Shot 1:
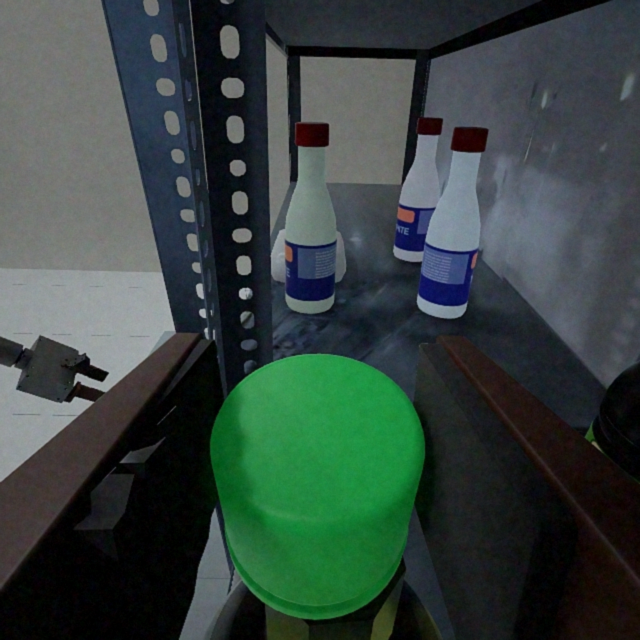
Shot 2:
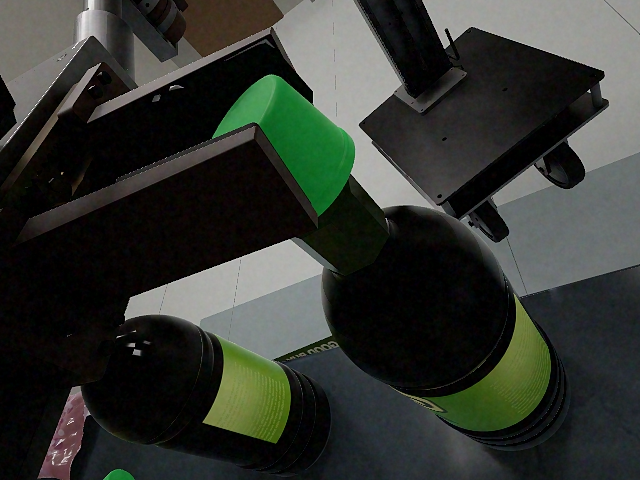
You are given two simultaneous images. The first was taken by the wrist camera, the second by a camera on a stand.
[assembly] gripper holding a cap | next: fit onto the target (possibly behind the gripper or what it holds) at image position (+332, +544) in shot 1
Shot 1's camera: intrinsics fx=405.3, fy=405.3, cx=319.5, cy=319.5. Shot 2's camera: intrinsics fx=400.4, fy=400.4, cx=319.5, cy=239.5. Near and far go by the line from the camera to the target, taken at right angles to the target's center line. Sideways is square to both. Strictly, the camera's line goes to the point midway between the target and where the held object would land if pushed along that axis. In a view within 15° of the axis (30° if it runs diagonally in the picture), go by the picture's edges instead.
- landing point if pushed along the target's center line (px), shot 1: x=316, y=529

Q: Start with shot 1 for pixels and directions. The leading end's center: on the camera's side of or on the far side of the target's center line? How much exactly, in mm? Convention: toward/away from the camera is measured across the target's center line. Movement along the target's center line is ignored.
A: far side, 2.5 mm

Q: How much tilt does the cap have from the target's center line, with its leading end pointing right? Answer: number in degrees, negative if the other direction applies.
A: 0
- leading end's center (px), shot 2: x=312, y=180
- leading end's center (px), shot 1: x=316, y=514
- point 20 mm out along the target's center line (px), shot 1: x=337, y=461
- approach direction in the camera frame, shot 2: [0.57, 0.51, 0.64]
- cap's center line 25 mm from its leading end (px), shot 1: x=317, y=422
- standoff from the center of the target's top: 4.1 mm
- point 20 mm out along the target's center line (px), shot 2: x=265, y=152
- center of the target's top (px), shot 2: x=313, y=200
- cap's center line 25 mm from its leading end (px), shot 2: x=237, y=122
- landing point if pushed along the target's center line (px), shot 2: x=321, y=189

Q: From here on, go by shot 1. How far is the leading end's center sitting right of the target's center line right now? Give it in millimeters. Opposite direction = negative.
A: -2.9

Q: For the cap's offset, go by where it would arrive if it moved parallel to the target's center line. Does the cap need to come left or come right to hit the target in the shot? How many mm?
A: Right, 2.9 mm

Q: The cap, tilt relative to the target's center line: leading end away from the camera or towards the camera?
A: away

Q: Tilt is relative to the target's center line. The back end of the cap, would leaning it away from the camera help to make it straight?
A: Yes

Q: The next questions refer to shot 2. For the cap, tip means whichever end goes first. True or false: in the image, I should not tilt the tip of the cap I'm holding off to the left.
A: False

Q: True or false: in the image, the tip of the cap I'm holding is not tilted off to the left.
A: True
